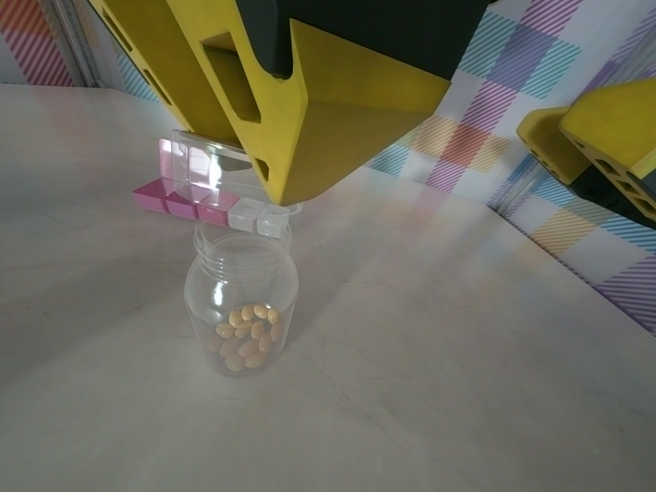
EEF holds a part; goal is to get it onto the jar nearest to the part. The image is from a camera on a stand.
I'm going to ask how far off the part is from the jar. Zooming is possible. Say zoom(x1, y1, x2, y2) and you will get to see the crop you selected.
zoom(140, 110, 360, 330)
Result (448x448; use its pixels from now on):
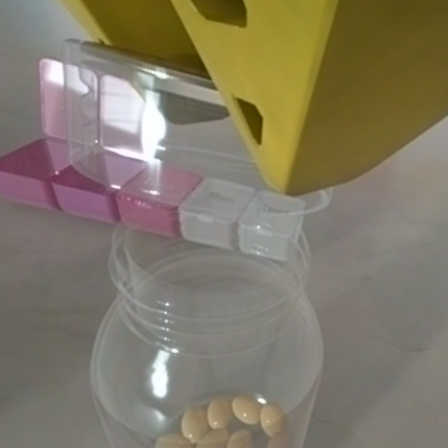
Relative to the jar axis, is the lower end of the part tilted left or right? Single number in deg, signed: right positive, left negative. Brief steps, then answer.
Lower end at (216, 175)
10 mm back along its center line: (221, 113)
If it were straight, that would be at (215, 115)
The difference has a component of 6.1 px right
At about 7.05 px/mm, that's 6.1 / 7.05 = 0.9 mm
Its top leans asin(0.9 / 10) = 5° that way, so its lower end points left
=> -5
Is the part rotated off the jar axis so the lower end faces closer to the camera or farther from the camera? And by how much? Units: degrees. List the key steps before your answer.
If it were straight, the part would be seen about 62° from end-on
It's seen about 76° from end-on
Its top leans 76 - 62 = 14° farther from the camera, so its lower end points closer to the camera
=> Closer, 14°
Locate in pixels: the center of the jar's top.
(218, 235)
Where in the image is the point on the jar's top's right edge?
(307, 238)
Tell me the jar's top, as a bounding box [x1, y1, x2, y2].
[110, 190, 307, 296]
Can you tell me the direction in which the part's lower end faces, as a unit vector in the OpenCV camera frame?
[-0.25, 0.88, 0.39]
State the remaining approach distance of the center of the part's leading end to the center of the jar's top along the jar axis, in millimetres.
12.3 mm
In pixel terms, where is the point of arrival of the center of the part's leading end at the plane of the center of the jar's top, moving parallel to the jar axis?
(216, 234)
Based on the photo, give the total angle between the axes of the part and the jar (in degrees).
15°
